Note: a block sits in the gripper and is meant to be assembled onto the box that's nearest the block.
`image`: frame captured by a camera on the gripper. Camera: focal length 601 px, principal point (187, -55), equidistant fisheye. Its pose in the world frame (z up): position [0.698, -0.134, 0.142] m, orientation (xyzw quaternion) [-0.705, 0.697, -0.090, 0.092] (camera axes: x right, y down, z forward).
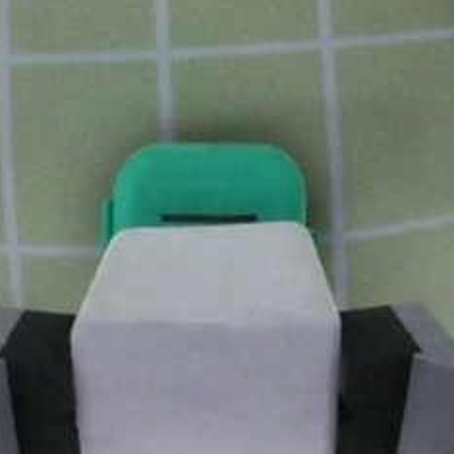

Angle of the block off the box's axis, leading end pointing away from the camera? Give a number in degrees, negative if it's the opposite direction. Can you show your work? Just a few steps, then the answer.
If it were straight, the block would be seen about 20° from end-on
It's seen about 25° from end-on
Its tail end leans 25 - 20 = 5° farther from the camera, so its leading end points closer to the camera
Final answer: -5

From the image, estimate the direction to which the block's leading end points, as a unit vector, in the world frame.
[0.09, -0.01, -1.00]

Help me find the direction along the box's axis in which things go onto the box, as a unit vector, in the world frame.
[0.00, 0.00, -1.00]

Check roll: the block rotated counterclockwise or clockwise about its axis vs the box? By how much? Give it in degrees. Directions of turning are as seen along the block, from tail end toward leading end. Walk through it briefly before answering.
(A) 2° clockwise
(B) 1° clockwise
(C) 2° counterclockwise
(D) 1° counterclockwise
Across its leading end, its midline runs from (112, 312) to (308, 304)
Matched to the box, that would run from (112, 308) to (308, 308)
So it's rolled about 2° counterclockwise
Final answer: C

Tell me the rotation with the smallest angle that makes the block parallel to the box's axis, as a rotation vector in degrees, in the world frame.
[0, 5, 0]
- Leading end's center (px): (210, 311)
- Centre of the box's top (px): (208, 277)
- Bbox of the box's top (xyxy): [121, 166, 297, 373]
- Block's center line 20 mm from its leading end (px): (214, 368)
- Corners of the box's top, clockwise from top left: (121, 166), (297, 166), (291, 372), (121, 373)
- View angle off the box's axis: 17°
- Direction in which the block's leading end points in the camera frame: [0.01, 0.17, 0.99]
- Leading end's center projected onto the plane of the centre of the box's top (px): (206, 277)
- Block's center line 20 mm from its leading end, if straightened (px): (215, 357)
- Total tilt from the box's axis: 5°
